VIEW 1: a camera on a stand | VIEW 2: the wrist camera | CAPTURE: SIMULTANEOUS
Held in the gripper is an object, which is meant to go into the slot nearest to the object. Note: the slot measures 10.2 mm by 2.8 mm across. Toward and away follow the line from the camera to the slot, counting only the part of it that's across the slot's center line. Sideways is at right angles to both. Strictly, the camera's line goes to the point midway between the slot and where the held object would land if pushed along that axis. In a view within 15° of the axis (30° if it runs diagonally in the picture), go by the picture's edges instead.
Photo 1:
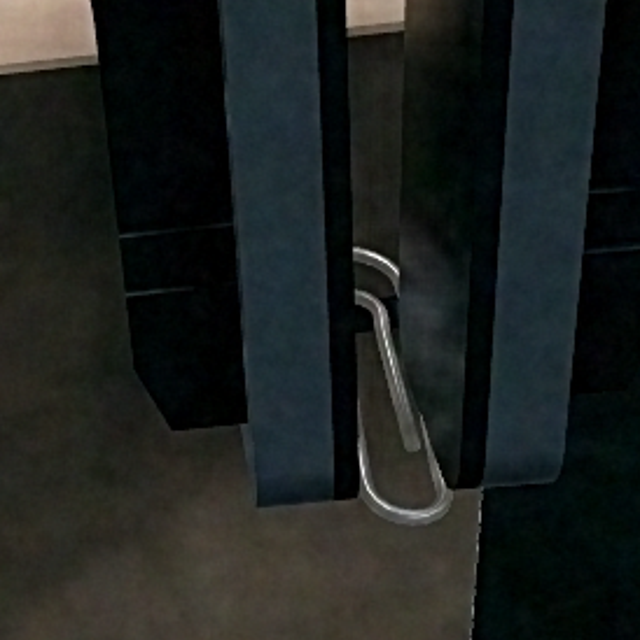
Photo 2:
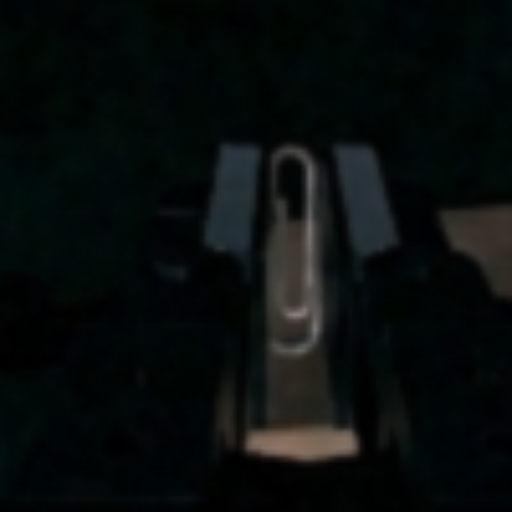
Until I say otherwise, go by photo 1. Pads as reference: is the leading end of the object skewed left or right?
Right
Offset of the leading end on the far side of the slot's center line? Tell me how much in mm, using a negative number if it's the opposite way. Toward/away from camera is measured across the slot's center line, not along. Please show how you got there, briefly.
Photo 1: leading end at (349, 249), slot at (338, 319)
Photo 2: leading end at (289, 354), slot at (294, 340)
Let g be the gap along the axis, d the offset away from photo 1's camera, and s the offset to the right in photo 1
s ≈ 3.3 mm
In photo 1 it looks -4.7 mm out along the axis: 0.56 g + 0.83 d - 0.02 s = -4.7
In photo 2 it looks -2.0 mm out along the axis: 0.9 g + 0.42 d - 0.15 s = -2.0
Solving: g = 1.4 mm, d = -6.5 mm
Final answer: -6.5
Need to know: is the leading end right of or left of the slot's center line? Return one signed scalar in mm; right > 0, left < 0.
3.3
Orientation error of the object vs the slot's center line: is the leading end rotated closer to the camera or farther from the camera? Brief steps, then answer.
Leading end at (349, 249)
20 mm back along its center line: (384, 426)
If it were straight, that would be at (418, 384)
The difference has a component of 27.1 px farther from the camera
At about 11.3 px/mm, that's 27.1 / 11.3 = 2.4 mm
Its tail end leans asin(2.4 / 20) = 7° that way, so its leading end points closer to the camera
Final answer: Closer
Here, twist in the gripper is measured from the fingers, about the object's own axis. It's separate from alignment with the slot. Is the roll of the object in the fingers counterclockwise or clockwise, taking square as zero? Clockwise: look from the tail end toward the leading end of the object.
Clockwise
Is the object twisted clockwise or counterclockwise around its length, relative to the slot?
Clockwise
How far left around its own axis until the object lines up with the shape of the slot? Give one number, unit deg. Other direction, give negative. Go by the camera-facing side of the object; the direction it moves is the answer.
9
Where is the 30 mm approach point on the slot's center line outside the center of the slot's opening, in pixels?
(443, 544)
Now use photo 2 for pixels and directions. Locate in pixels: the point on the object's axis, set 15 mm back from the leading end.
(293, 249)
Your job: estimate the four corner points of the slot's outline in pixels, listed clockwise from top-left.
(259, 338), (329, 333), (330, 341), (259, 347)
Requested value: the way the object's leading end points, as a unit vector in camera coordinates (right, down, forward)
[-0.03, 0.98, 0.17]
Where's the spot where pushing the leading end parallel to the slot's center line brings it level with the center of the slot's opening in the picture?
(290, 364)
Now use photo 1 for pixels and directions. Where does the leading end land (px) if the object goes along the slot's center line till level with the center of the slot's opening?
(345, 240)
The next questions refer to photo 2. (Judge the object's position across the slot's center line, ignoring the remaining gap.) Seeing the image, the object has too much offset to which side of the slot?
The left
